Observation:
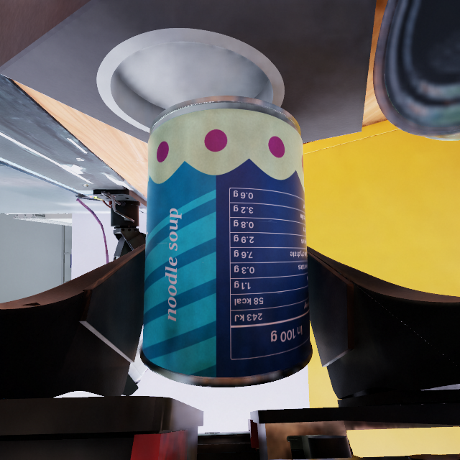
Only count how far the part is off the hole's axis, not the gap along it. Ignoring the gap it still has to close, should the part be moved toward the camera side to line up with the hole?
Yes
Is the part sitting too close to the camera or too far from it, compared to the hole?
Too far
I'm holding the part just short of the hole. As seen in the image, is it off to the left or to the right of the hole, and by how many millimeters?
To the right, 16.7 mm
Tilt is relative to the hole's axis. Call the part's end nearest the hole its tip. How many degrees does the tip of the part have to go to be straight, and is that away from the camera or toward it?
3°, toward the camera
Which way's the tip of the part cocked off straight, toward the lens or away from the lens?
Away
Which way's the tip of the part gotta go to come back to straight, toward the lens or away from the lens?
Toward
